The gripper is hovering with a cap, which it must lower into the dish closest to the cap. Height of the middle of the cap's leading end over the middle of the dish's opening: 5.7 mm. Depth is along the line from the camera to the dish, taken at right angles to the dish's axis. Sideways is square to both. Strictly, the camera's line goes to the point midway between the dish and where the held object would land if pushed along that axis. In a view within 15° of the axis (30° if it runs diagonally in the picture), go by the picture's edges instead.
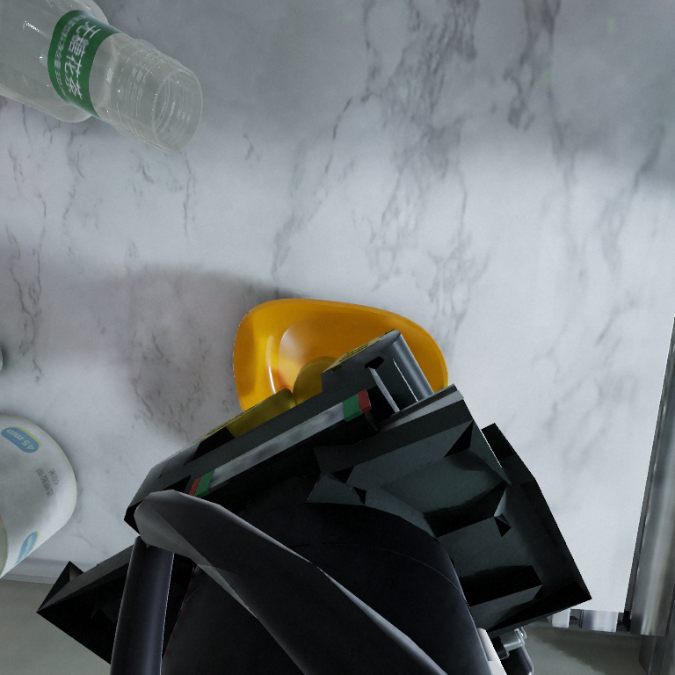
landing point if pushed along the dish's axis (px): (328, 382)
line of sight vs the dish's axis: 23.0 deg
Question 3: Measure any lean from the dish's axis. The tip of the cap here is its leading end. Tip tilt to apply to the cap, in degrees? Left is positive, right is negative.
-5.0°
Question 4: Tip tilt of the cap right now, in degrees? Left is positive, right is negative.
+5.0°
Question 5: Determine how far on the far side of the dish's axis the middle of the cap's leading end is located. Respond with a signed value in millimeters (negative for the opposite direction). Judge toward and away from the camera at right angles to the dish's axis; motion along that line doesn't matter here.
-5.8
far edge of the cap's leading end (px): (315, 413)
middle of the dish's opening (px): (330, 395)
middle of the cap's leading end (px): (326, 386)
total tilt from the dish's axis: 5.1 deg
